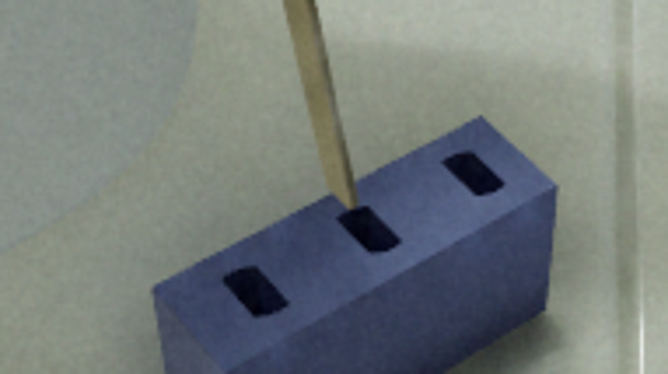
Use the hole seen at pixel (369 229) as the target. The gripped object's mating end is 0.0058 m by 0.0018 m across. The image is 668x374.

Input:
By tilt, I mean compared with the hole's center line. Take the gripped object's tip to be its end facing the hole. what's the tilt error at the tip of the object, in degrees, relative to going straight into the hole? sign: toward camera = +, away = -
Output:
-4°
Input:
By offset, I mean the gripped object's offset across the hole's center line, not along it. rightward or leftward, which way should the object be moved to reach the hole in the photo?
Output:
rightward
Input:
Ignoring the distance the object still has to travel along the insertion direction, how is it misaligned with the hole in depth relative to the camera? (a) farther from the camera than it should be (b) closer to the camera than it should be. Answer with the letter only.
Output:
b
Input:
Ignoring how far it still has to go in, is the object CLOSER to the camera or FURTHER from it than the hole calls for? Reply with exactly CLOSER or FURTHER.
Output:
CLOSER
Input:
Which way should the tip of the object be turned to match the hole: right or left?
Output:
Left
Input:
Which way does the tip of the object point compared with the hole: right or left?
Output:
Right
